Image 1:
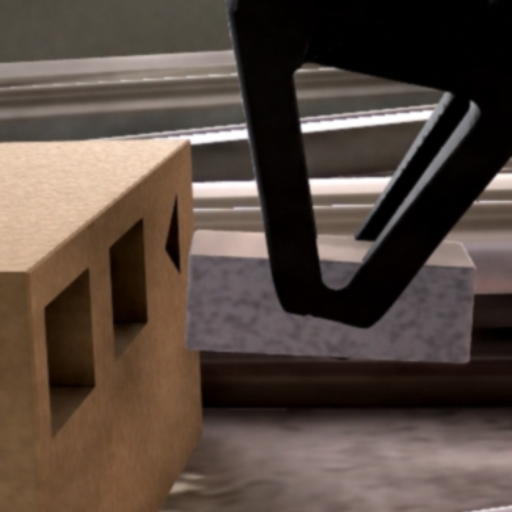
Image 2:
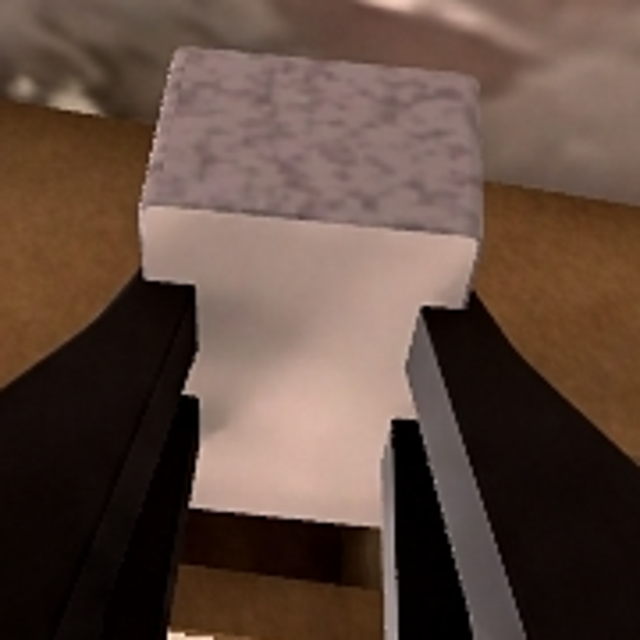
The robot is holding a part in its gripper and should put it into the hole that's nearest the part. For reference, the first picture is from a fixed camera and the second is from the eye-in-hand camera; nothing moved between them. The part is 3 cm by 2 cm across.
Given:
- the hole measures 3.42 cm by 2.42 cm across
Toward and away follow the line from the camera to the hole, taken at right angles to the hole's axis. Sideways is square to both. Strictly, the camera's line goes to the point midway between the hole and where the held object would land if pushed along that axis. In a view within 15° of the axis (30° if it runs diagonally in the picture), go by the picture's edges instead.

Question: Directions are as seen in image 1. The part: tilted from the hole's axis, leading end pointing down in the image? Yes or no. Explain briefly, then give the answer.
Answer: Leading end at (189, 287)
50 mm back along its center line: (427, 298)
If it were straight, that would be at (428, 287)
The difference has a component of 11.5 px down in the image
At about 4.79 px/mm, that's 11.5 / 4.79 = 2.4 mm
Its rear end leans asin(2.4 / 50) = 3° that way, so its leading end points up in the image
Answer: No
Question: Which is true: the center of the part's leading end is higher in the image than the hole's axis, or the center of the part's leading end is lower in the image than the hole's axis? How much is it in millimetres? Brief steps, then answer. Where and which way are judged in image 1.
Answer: Leading end at (189, 287), hole at (129, 286)
Gap along the axis ≈ 13.2 mm
Pushed straight in, it lands at (129, 287)
Its miss has a component of 0.9 px down in the image
Scale that way ≈ 4.66 px/mm
Offset = 0.9 / 4.66 = 0.2 mm
Answer: Lower, 0.2 mm
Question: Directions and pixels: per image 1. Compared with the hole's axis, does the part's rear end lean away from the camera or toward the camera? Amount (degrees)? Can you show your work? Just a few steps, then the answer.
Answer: If it were straight, the part would be seen about 80° from end-on
It's seen about 88° from end-on
Its rear end leans 88 - 80 = 8° away from the camera, so its leading end points toward the camera
Answer: Away, 8°
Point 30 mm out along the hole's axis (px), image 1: (268, 286)
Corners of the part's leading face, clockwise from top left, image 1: (194, 229), (191, 317), (184, 350), (188, 254)
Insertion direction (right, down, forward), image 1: [-0.97, 0.00, 0.23]
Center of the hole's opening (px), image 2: (270, 485)
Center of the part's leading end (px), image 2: (287, 444)
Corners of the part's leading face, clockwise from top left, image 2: (182, 365), (407, 388), (403, 532), (158, 506)
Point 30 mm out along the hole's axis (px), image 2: (312, 387)
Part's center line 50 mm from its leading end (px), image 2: (313, 189)
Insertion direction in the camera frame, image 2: [-0.17, 0.60, 0.78]
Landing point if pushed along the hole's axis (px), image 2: (271, 483)
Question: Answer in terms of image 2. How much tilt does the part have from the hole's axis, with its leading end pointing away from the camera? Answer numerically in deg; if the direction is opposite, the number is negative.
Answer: -2
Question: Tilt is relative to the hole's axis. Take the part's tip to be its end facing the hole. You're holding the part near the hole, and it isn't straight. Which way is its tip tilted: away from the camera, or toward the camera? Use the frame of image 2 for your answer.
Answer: toward
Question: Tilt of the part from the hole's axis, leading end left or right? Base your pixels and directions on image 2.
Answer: Right
